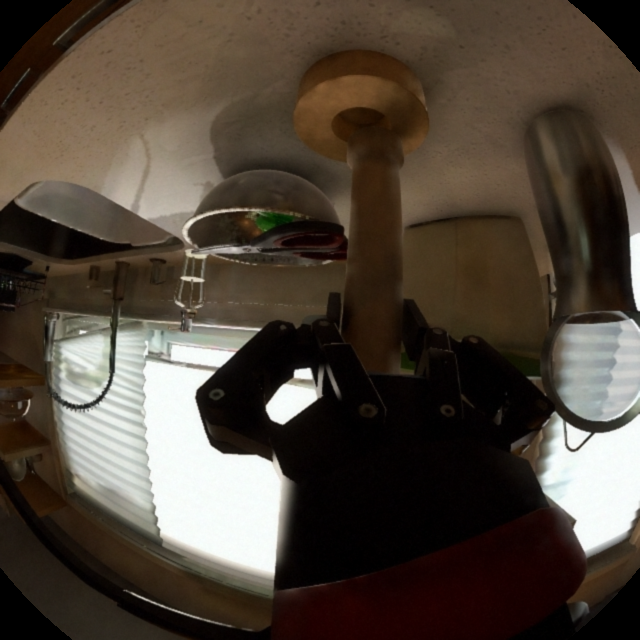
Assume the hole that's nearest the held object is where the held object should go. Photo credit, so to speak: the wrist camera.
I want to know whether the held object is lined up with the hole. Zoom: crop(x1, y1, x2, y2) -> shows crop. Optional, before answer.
crop(210, 110, 530, 430)
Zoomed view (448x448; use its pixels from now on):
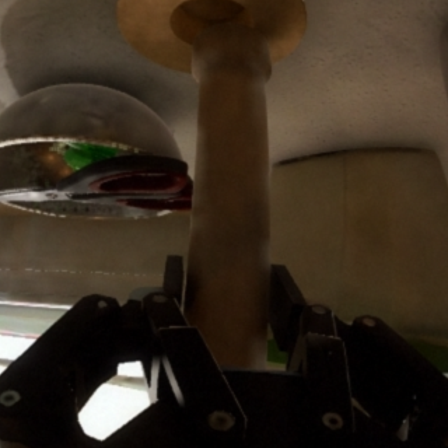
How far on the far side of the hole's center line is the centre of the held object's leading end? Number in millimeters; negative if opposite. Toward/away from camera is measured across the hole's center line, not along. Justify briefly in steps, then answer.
Leading end at [231, 45], hole at [211, 24]
Gap along the axis ≈ 5.7 mm
Pushed straight in, it lands at [230, 38]
Its miss has a component of 13.5 px away from the camera
Scale that way ≈ 1.22 px/mm
Offset = 13.5 / 1.22 = 11.1 mm
Final answer: 11.1
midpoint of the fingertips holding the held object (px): [224, 279]
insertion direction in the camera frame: [0.07, -1.00, 0.07]
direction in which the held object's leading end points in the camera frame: [0.07, -1.00, 0.07]
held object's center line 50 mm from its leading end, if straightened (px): [232, 123]
